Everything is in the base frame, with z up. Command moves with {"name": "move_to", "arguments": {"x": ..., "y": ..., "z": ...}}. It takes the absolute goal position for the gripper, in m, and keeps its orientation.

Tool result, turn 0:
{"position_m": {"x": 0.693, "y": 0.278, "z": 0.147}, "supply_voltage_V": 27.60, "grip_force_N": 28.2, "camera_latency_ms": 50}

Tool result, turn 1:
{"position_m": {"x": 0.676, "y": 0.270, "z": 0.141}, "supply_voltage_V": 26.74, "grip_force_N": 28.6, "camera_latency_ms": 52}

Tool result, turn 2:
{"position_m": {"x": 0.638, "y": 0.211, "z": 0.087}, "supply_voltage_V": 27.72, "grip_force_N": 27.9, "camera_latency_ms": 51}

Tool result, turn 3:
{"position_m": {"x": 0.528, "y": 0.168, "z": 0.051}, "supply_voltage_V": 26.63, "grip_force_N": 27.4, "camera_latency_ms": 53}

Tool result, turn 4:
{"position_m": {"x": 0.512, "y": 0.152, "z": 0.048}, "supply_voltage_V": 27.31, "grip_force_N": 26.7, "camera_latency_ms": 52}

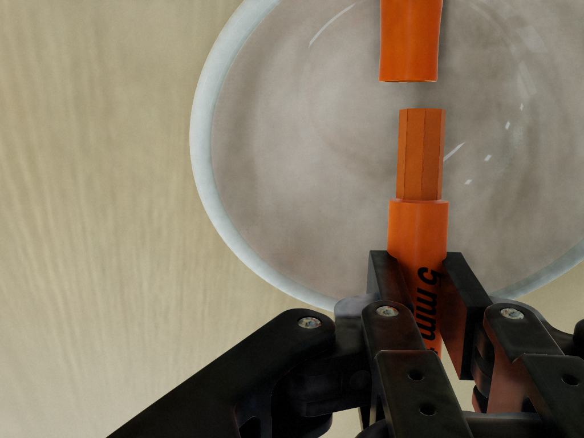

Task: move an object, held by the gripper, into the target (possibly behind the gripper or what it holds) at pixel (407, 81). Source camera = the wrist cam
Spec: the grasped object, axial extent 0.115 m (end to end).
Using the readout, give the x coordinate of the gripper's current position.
0.512
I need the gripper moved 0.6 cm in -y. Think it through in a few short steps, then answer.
Now at {"x": 0.512, "y": 0.152, "z": 0.048}
Move by {"x": 0.000, "y": -0.006, "z": 0.000}
x: 0.512 + 0.000 = 0.512
y: 0.152 - 0.006 = 0.146
z: 0.048 + 0.000 = 0.048
So: {"name": "move_to", "arguments": {"x": 0.512, "y": 0.146, "z": 0.048}}
